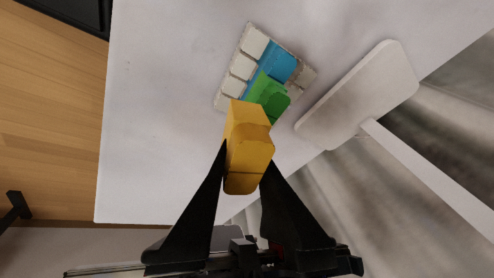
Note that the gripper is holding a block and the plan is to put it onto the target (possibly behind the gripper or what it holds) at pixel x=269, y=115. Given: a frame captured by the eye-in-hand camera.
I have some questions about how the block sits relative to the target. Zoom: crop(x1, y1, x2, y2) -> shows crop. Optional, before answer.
crop(110, 40, 310, 240)
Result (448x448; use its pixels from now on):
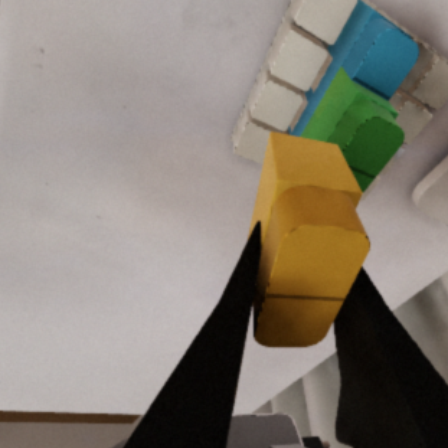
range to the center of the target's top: 17.7 cm
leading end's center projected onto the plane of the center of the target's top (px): (283, 170)
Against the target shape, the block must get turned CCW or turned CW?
CW
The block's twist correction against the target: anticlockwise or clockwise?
The twist correction is clockwise.
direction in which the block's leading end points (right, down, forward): [-0.15, -0.62, 0.77]
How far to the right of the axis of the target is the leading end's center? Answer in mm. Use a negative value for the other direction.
-36.7
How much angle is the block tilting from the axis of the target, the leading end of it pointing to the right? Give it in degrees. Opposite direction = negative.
-1
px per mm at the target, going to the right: 1.9
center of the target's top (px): (356, 170)
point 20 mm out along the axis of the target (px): (367, 193)
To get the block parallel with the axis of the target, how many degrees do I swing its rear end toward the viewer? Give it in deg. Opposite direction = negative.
-6
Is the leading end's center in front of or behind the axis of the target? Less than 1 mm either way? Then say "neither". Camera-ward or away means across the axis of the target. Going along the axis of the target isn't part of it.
in front
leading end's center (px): (288, 199)
